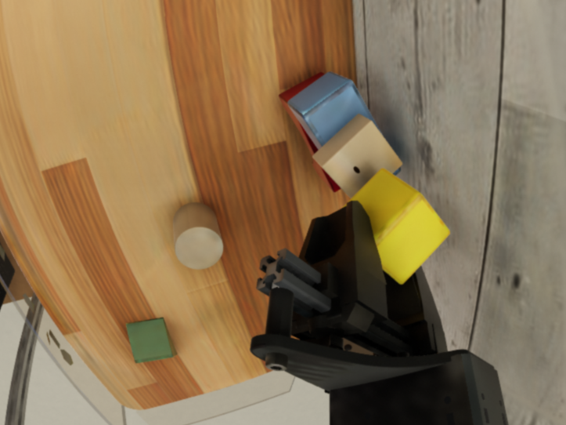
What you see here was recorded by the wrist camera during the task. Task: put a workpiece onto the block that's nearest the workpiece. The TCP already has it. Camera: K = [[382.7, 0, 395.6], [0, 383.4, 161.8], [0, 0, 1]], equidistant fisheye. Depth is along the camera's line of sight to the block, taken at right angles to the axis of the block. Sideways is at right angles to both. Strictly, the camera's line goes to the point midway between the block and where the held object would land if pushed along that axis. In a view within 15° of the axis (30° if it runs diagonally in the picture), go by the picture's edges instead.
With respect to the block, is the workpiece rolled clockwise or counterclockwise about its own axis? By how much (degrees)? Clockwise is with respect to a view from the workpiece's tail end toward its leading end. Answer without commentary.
1° counterclockwise
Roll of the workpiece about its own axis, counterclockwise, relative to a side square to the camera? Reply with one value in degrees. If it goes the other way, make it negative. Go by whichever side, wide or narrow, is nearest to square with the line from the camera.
-4
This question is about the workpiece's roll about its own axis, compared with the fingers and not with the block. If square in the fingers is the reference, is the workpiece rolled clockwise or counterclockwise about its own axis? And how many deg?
1° clockwise
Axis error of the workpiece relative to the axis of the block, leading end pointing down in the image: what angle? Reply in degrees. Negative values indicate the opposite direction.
2
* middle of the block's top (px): x=365, y=165
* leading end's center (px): x=374, y=210
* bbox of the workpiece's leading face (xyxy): [330, 165, 412, 250]
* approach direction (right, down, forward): [-0.52, -0.36, 0.78]
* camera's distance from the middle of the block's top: 17.1 cm
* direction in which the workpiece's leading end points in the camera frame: [-0.53, -0.33, 0.78]
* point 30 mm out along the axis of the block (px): x=400, y=194
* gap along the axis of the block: 14 mm
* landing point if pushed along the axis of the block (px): x=359, y=195
